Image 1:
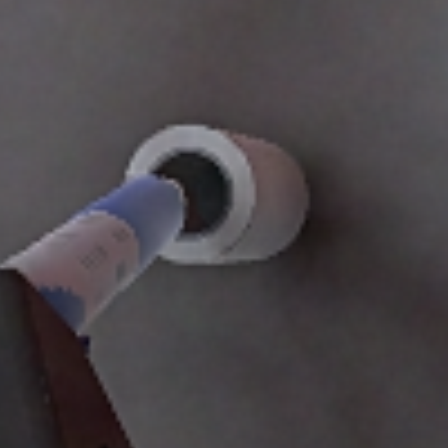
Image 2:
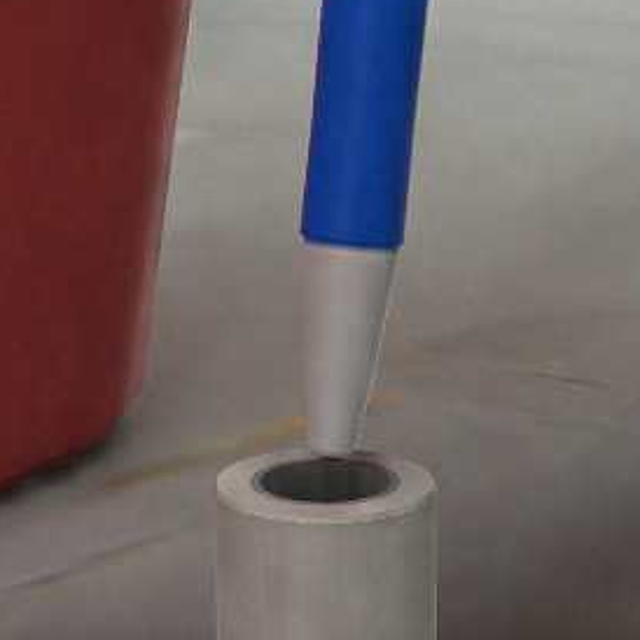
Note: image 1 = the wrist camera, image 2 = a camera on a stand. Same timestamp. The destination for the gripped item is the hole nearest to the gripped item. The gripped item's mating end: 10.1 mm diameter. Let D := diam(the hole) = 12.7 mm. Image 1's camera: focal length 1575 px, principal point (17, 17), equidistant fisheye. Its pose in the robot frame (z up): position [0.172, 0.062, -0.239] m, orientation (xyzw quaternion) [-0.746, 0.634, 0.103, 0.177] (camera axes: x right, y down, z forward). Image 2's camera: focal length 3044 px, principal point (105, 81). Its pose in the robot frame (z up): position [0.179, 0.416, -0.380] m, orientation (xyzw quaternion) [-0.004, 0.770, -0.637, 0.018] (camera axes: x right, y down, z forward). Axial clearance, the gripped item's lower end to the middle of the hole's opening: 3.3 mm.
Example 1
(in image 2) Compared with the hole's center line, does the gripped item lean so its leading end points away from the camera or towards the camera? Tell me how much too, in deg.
10.5 degrees towards
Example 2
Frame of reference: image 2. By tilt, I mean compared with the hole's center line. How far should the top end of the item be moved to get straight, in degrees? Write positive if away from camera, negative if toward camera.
-10.5°
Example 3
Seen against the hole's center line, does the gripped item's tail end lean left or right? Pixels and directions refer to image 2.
right
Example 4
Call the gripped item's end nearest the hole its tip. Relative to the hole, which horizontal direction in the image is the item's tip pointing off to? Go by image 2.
Left
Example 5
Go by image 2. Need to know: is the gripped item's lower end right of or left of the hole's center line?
right
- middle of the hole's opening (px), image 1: (188, 193)
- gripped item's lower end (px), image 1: (169, 194)
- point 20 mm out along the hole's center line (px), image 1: (149, 189)
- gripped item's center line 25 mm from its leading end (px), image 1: (145, 215)
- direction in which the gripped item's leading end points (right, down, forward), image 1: [0.23, -0.01, 0.97]
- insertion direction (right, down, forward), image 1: [0.38, 0.13, 0.92]
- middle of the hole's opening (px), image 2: (324, 481)
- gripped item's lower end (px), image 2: (331, 455)
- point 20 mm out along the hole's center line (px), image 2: (322, 284)
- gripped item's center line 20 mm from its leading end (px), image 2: (351, 251)
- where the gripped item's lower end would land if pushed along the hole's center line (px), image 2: (331, 487)
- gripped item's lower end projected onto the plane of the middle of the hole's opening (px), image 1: (175, 195)
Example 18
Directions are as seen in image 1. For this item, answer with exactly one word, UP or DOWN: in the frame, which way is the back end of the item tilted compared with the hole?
DOWN
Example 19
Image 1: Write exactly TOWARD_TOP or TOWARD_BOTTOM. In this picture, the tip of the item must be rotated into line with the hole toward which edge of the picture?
TOWARD_BOTTOM
